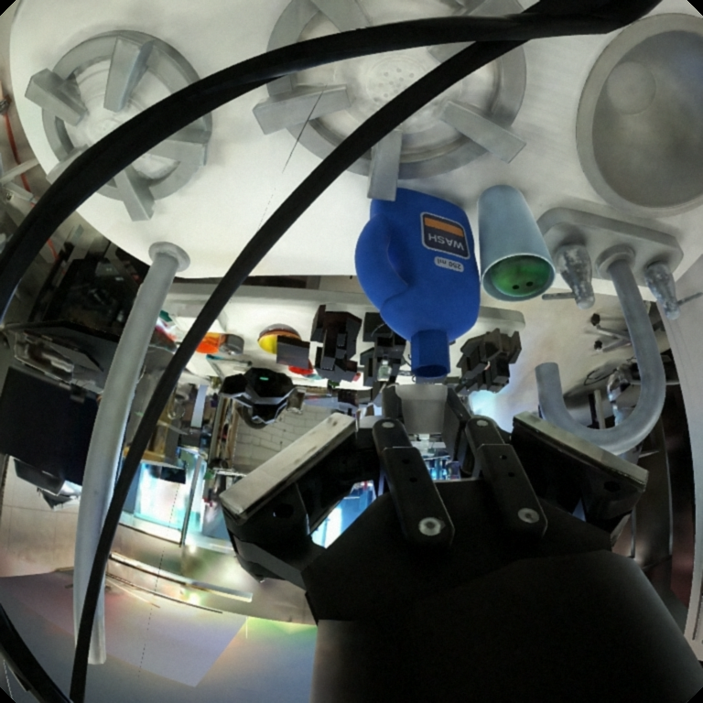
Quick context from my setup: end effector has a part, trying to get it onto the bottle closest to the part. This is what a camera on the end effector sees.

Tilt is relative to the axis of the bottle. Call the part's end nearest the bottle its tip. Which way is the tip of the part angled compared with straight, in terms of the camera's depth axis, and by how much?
Toward the camera, 14°

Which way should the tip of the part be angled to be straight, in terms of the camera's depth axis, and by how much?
Away from the camera, 14°

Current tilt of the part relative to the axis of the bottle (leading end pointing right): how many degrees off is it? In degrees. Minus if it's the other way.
1
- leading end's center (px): (421,386)
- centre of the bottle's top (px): (431,371)
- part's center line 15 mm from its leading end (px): (421,417)
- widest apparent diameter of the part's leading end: 52 px
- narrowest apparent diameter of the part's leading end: 5 px
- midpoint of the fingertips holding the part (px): (417,404)
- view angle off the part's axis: 84°
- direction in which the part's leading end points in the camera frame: [0.03, -0.98, 0.20]
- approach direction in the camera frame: [0.07, -0.90, 0.42]
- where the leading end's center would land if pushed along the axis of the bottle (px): (421,371)
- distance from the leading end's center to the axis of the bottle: 5.0 mm
